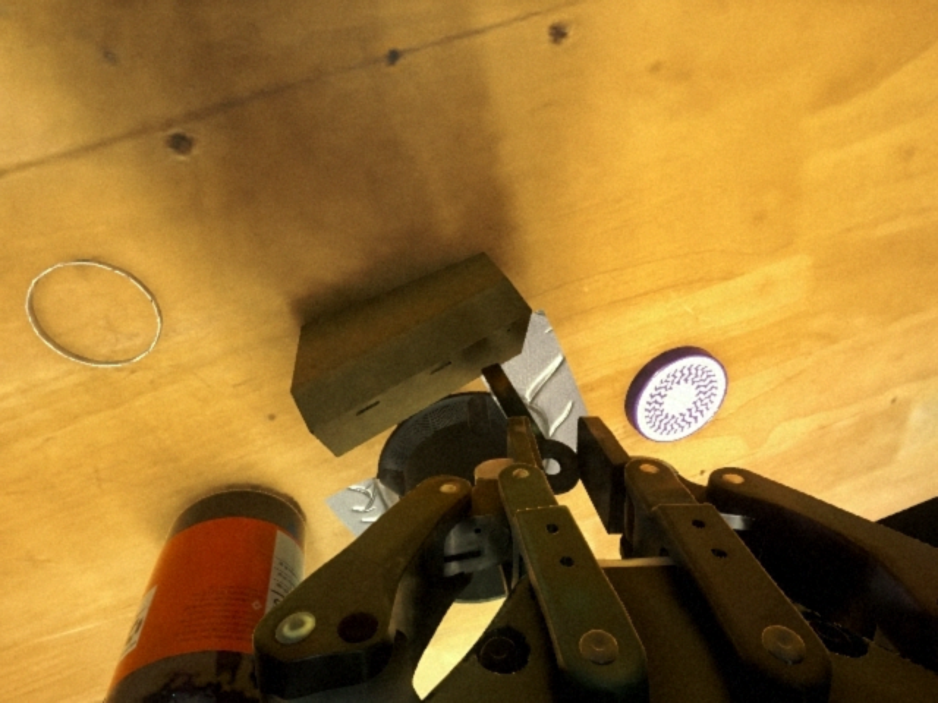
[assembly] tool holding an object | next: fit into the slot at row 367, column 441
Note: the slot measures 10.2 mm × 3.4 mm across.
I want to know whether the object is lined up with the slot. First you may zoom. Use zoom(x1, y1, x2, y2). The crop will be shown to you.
zoom(390, 270, 540, 420)
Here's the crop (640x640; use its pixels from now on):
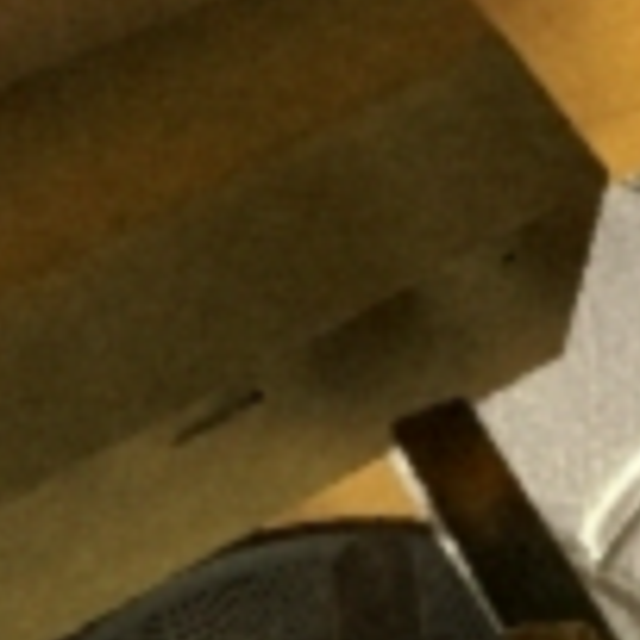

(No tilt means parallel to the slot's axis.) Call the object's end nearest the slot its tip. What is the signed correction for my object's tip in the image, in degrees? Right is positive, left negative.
-3°

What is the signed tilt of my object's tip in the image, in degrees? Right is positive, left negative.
3°

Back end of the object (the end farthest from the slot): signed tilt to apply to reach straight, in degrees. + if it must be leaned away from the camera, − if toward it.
12°

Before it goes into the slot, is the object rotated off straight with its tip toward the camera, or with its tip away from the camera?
It's rotated with its tip away from the camera.

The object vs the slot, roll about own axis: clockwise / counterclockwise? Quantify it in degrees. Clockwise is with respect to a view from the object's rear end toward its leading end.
Unclear from this view: somewhere between 28° clockwise and 5° counterclockwise. A closer look or another angle would help.
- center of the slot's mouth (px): (219, 416)
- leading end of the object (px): (426, 408)
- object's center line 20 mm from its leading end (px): (529, 573)
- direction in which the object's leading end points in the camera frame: [-0.43, -0.72, 0.54]
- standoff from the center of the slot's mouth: 9.6 mm
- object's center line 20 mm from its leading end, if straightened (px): (544, 580)
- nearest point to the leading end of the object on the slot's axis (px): (271, 497)
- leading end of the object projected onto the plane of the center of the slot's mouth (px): (372, 330)
